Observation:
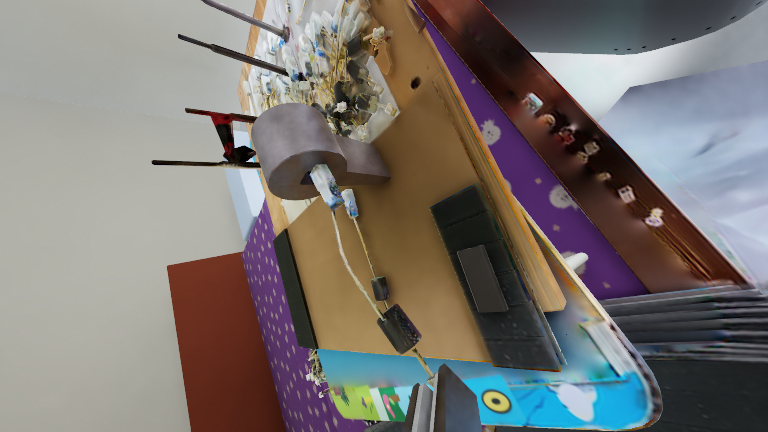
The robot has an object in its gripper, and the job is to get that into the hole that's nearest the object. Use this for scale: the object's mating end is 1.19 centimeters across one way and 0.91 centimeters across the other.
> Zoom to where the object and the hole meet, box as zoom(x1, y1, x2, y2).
zoom(250, 120, 350, 220)
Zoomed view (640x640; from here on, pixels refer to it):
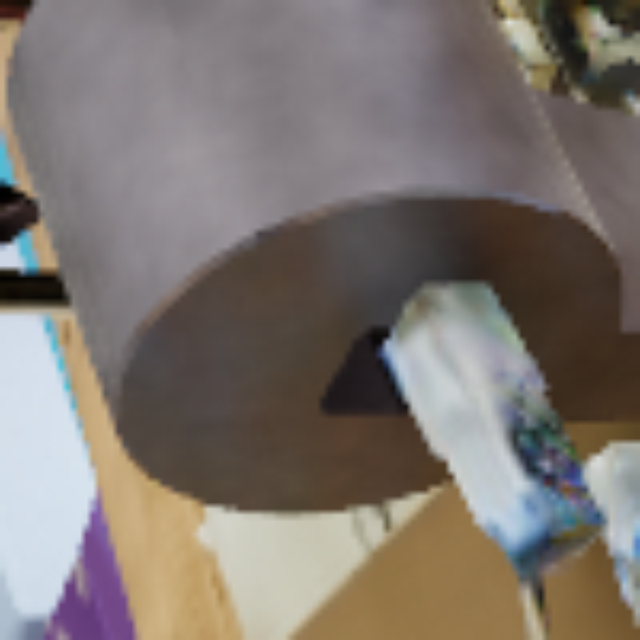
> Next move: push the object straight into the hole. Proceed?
No. Swing the object's rear end 5° left and 2° closer to the camera, pivoting on its leading end. Shift the object 6.4 mm left and 7.7 mm farther from the camera. Then slide it straight in.
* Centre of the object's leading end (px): (433, 317)
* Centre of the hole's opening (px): (388, 373)
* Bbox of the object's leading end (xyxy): [373, 278, 492, 356]
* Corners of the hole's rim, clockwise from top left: (363, 327), (464, 333), (411, 415), (313, 413)
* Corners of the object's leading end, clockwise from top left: (415, 278), (492, 278), (448, 352), (373, 356)
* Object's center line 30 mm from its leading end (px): (569, 554)
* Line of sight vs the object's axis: 57°
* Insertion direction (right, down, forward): [-0.43, -0.85, 0.31]
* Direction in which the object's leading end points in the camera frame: [-0.51, -0.82, 0.26]
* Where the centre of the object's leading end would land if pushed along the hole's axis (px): (430, 312)
